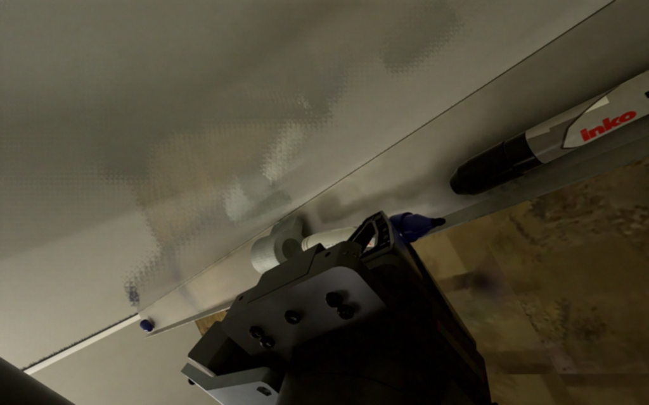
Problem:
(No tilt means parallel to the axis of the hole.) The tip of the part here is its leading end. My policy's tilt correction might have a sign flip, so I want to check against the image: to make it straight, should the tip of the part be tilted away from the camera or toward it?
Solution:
The tip should be tilted toward the camera.
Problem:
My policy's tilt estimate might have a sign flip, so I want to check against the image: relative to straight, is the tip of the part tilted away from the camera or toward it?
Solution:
The tip is tilted away from the camera.
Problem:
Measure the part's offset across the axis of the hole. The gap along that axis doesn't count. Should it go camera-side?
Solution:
Yes.
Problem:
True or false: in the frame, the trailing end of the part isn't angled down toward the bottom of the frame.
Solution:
False
